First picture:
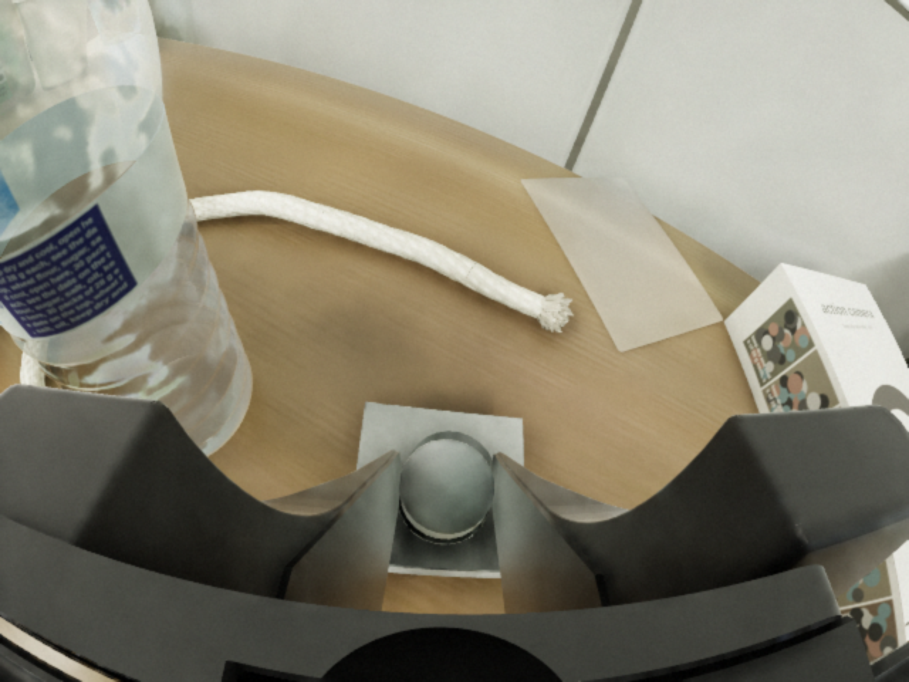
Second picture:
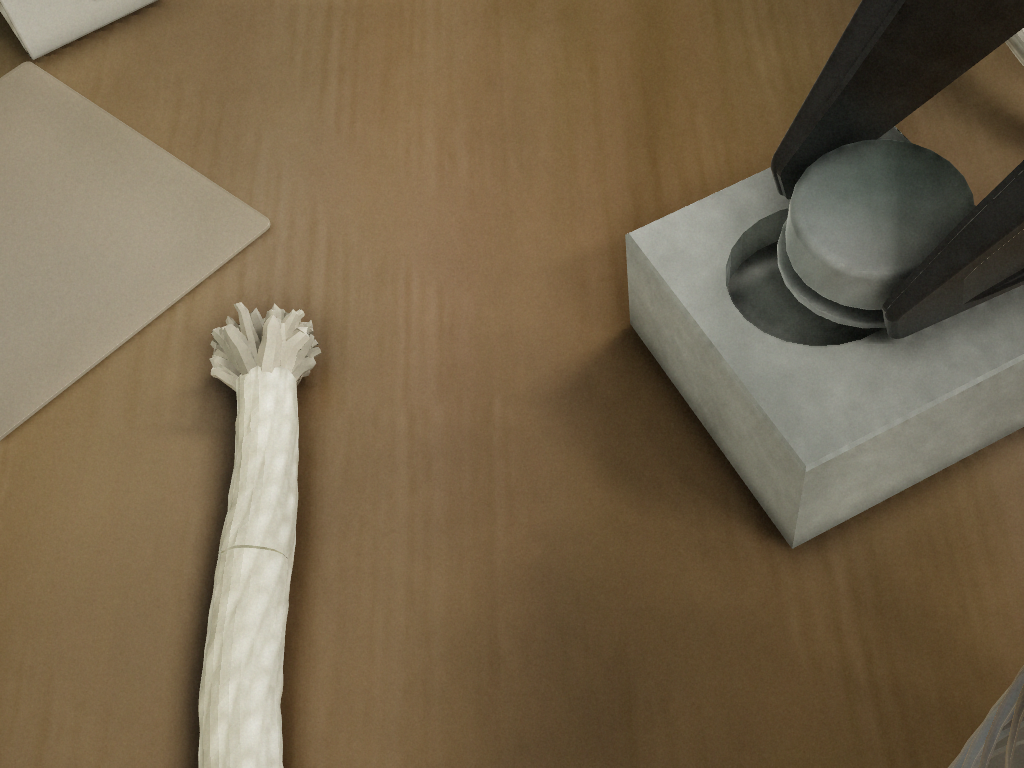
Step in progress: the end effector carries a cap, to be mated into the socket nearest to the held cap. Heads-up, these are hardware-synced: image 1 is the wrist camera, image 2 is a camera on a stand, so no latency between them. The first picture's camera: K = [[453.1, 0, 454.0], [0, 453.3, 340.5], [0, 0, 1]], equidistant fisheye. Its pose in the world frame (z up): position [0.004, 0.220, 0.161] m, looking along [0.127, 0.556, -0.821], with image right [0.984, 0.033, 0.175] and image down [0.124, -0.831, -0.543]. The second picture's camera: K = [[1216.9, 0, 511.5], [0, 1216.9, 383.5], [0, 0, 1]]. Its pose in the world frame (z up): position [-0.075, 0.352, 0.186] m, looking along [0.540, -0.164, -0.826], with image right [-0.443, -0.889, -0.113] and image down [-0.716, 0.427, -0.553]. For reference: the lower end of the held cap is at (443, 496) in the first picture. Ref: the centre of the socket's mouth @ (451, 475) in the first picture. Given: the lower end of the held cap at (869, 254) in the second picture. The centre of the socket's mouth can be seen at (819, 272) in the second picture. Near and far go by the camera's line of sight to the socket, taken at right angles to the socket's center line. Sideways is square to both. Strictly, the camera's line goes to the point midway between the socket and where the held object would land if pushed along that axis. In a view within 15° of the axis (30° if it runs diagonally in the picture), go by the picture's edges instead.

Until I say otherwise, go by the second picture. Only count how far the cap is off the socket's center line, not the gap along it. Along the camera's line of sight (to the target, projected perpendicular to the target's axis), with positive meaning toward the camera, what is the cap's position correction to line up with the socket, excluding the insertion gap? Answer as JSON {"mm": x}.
{"mm": 3}

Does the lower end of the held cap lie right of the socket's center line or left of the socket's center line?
right

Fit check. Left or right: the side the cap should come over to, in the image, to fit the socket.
Left

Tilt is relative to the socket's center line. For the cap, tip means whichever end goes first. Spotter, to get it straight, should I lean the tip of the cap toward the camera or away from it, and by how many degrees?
Toward the camera, 3°

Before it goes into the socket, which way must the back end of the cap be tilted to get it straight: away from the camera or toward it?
The back end must be tilted 3° away from the camera.

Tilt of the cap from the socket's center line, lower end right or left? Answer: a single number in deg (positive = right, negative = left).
-1
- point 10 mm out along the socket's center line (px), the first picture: (457, 466)
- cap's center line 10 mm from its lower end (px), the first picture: (447, 488)
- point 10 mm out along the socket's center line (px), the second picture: (825, 233)
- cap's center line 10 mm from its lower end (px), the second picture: (878, 217)
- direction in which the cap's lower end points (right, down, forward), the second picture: [0.10, 0.50, 0.86]
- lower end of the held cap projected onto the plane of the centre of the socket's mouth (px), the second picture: (867, 263)
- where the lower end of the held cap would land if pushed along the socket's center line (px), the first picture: (442, 498)
